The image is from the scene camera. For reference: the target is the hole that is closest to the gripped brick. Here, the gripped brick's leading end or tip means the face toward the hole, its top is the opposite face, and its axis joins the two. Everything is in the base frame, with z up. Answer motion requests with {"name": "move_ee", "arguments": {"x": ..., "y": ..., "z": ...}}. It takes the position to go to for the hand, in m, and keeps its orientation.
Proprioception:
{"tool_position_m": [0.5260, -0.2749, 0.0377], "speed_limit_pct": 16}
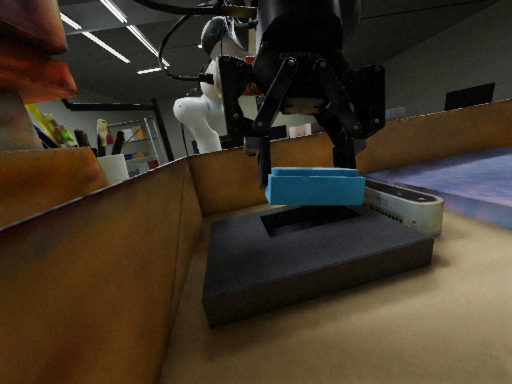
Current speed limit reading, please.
16%
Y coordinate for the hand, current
-0.2749 m
